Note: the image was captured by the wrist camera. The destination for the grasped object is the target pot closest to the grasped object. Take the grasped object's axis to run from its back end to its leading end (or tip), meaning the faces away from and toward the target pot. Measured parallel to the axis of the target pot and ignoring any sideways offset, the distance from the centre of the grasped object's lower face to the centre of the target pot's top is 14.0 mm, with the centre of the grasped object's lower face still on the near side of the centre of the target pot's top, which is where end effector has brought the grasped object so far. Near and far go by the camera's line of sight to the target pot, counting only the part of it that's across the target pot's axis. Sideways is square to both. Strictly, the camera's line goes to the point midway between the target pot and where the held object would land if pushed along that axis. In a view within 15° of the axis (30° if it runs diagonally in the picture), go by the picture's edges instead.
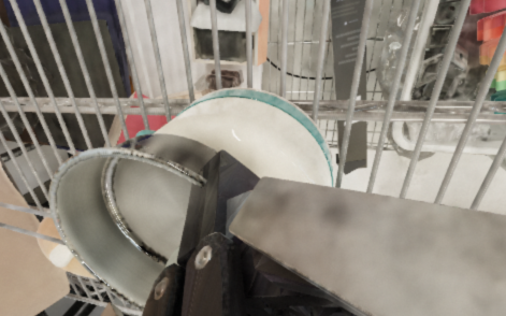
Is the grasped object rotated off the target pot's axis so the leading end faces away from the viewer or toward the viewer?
toward

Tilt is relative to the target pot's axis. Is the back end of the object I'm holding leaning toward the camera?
No.

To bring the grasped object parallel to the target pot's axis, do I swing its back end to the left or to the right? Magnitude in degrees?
0 degrees

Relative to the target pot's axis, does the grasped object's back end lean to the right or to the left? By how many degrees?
0 degrees

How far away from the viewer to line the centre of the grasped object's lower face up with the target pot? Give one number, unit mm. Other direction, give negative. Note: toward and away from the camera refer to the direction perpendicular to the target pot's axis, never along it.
10.2

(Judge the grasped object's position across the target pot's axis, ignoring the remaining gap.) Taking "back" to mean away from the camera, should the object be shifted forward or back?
back

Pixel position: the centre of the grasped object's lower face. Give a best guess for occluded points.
(185,214)

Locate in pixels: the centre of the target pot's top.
(218,227)

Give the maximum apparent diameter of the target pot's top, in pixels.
198 px

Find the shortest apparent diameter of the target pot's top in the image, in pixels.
145 px

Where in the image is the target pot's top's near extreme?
(267,151)

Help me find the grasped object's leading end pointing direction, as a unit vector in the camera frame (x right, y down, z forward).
[0.30, -0.56, 0.78]

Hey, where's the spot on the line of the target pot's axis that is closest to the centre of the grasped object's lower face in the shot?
(210,244)

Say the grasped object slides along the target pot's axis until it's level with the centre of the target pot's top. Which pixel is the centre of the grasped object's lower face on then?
(196,199)
